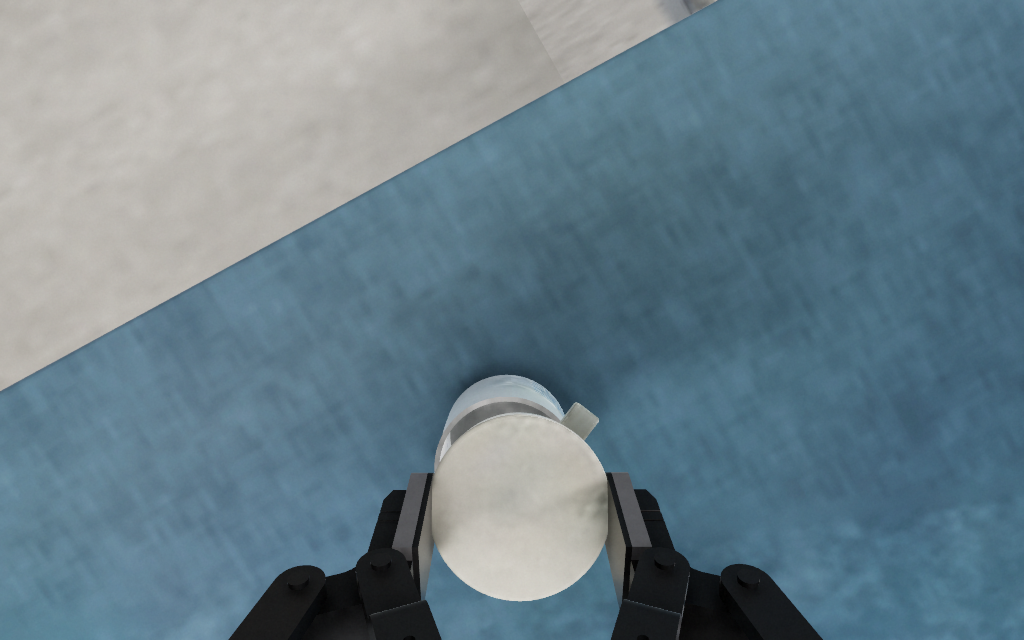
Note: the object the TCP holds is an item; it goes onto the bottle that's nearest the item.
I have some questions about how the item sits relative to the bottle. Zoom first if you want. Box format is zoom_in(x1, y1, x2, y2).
zoom_in(340, 310, 670, 640)
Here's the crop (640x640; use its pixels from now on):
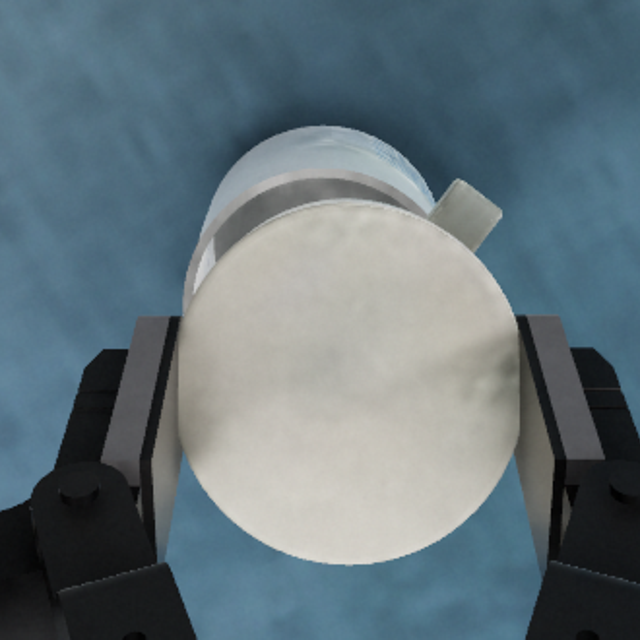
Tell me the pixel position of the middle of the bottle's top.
(322, 305)
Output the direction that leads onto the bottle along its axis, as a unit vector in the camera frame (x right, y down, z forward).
[-0.01, -0.07, 1.00]
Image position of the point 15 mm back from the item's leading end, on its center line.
(348, 377)
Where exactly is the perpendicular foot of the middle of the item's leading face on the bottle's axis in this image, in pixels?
(322, 321)
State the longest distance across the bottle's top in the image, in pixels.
281 px
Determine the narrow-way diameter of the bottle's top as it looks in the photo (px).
272 px
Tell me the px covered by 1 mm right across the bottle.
5.8
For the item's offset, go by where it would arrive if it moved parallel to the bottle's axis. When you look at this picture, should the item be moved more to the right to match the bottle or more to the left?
left
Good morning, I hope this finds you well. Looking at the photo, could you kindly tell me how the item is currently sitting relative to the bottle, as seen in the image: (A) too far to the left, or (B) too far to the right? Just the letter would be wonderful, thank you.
B
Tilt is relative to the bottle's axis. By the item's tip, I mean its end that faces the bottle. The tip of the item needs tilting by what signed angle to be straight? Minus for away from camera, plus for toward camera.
+8°
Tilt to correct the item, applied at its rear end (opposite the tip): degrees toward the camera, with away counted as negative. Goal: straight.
-8°
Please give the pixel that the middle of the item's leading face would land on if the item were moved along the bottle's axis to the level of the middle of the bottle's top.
(345, 341)
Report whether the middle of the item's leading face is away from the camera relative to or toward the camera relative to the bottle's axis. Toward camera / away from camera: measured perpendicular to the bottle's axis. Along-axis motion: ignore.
Away
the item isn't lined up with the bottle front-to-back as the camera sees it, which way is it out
back, away from the camera
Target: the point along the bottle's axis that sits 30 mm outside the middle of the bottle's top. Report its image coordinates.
(322, 365)
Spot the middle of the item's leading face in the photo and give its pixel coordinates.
(346, 358)
